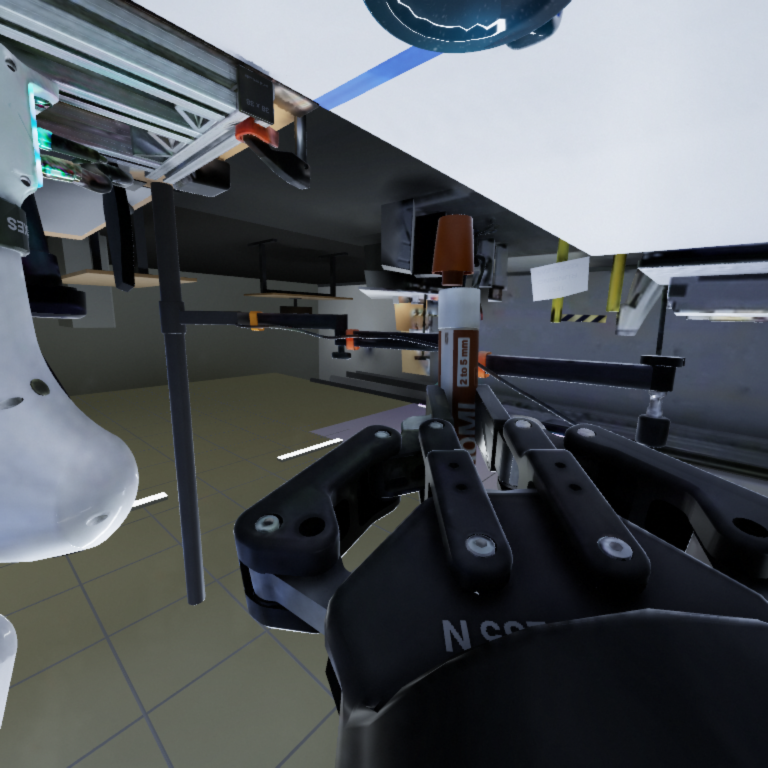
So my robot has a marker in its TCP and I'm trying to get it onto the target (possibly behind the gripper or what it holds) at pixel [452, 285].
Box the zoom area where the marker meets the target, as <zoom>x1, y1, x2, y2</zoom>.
<zoom>400, 240, 510, 350</zoom>
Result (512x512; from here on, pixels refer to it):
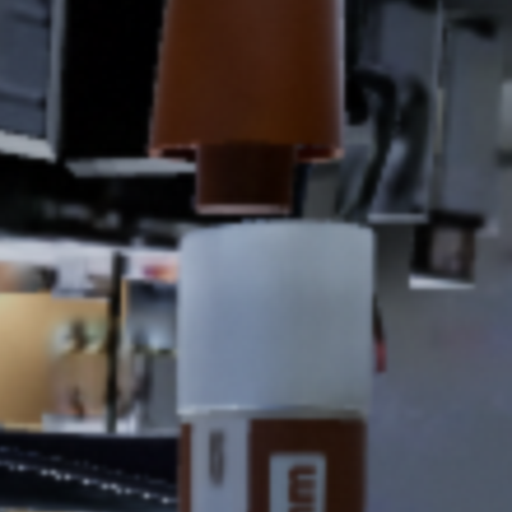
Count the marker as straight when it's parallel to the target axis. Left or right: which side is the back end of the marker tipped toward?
Right
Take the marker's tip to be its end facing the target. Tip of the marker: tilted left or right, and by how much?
Left by 2°
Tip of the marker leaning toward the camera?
No
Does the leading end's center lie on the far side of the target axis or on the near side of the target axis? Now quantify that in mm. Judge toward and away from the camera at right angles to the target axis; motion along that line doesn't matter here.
Hard to tell from this view: somewhere between 18.0 mm to the near side and 5.0 mm to the far side. A closer look or another angle would help.
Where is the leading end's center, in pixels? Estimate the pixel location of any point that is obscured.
x=275, y=235
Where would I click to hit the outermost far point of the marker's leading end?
x=274, y=249
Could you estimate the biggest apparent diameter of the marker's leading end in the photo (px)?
194 px
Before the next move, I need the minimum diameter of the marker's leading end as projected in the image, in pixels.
30 px
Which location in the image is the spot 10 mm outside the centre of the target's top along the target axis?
x=237, y=316
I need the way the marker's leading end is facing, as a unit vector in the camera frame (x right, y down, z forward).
[0.00, -1.00, -0.09]
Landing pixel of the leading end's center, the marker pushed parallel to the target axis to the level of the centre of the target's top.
x=277, y=205
